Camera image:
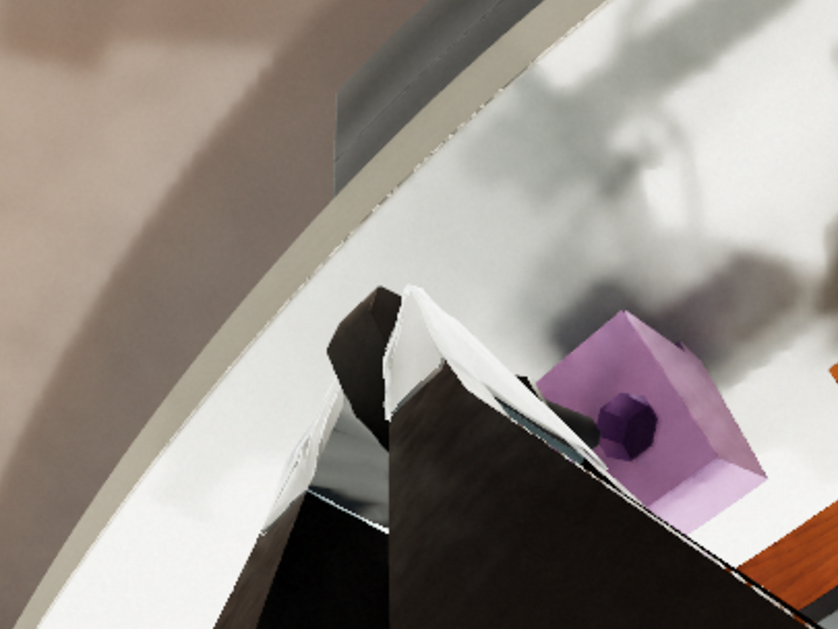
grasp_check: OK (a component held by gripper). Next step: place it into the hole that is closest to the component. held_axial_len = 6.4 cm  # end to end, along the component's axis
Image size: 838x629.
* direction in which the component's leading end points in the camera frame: [0.45, 0.12, 0.89]
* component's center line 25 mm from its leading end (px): [526, 417]
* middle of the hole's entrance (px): [625, 426]

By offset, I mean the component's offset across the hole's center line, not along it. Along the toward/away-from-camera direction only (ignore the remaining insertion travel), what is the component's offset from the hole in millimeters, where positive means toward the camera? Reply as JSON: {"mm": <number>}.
{"mm": -5.4}

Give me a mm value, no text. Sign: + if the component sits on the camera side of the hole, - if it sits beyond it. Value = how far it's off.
-5.4
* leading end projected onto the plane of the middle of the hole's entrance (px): [594, 439]
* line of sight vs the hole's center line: 29°

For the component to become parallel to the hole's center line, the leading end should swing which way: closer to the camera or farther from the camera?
closer
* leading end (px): [589, 438]
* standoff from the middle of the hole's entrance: 2.1 mm
